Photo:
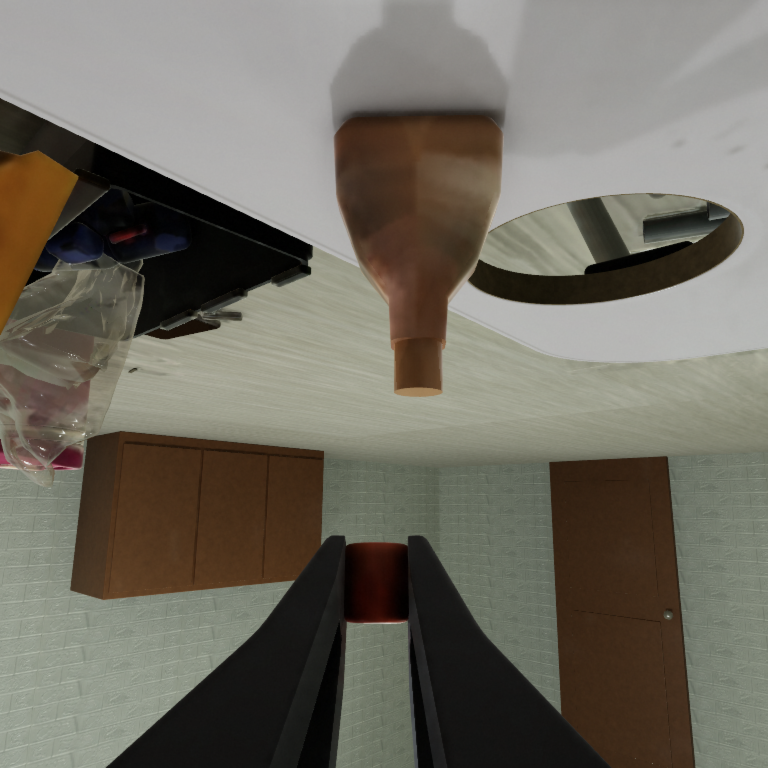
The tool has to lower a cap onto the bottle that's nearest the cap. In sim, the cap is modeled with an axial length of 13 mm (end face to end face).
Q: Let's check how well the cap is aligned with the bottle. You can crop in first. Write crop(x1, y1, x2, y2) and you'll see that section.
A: crop(180, 290, 510, 620)
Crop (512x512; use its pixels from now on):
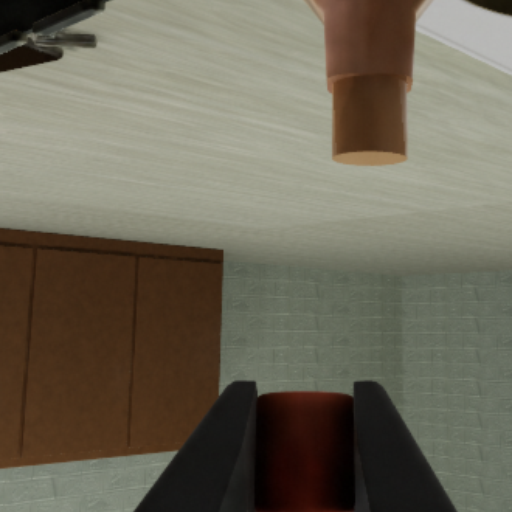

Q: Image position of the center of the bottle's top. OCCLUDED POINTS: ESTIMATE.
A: [369, 158]

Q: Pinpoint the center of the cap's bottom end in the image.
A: [305, 395]

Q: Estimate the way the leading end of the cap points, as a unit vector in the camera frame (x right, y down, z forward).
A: [0.00, -0.94, 0.35]

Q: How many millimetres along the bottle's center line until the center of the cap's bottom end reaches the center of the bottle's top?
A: 28.3 mm

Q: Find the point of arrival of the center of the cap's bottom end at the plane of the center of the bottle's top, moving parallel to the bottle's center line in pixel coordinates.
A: [308, 162]

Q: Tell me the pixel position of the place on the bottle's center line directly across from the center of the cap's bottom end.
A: [370, 397]

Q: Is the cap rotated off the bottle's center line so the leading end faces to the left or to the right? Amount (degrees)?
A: 1° left

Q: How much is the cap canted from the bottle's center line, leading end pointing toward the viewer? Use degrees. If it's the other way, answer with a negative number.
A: -9

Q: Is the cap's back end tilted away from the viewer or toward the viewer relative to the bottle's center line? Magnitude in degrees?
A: 9° toward

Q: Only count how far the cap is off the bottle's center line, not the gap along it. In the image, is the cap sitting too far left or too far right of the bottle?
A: Left

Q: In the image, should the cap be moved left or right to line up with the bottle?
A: Right

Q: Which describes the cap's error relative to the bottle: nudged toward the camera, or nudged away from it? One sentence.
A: It's nudged away from the camera.
